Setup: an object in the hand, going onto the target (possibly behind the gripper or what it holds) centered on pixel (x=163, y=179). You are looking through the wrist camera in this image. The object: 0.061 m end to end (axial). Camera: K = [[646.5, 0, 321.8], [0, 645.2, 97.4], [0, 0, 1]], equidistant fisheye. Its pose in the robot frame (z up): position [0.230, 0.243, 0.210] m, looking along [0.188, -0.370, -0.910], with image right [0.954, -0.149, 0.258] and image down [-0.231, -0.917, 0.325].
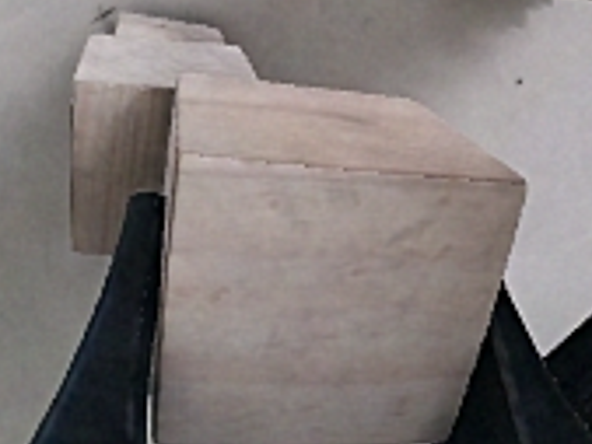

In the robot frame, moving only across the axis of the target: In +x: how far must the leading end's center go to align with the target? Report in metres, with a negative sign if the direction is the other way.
-0.0282

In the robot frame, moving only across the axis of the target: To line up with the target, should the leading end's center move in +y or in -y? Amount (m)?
0.0102 m +y

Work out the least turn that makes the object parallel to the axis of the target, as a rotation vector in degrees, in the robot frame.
[6, 2, 0]

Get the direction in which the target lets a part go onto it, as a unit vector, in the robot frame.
[0.00, 0.00, -1.00]

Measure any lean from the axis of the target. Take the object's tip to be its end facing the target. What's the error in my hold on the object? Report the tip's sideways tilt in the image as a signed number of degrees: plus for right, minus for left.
2°

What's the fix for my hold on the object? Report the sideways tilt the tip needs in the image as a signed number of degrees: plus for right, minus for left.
-2°

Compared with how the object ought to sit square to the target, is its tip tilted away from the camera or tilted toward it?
Away from the camera

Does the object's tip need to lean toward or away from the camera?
It needs to lean toward the camera.

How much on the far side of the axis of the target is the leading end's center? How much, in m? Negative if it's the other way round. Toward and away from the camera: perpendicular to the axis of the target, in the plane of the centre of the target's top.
0.0105

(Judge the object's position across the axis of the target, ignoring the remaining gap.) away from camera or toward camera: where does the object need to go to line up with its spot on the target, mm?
toward camera, 10.5 mm

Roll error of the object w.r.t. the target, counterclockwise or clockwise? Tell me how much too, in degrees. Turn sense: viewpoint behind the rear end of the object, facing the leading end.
2° clockwise

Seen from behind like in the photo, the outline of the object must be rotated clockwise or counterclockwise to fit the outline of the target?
counterclockwise
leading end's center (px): [281, 198]
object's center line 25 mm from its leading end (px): [299, 241]
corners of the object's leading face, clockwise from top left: [176, 69], [414, 99], [370, 302], [154, 291]
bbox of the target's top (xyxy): [69, 80, 268, 262]
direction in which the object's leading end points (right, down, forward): [-0.21, -0.24, 0.95]
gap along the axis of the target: 0.0068 m
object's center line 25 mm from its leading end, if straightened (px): [304, 250]
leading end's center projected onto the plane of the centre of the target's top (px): [276, 186]
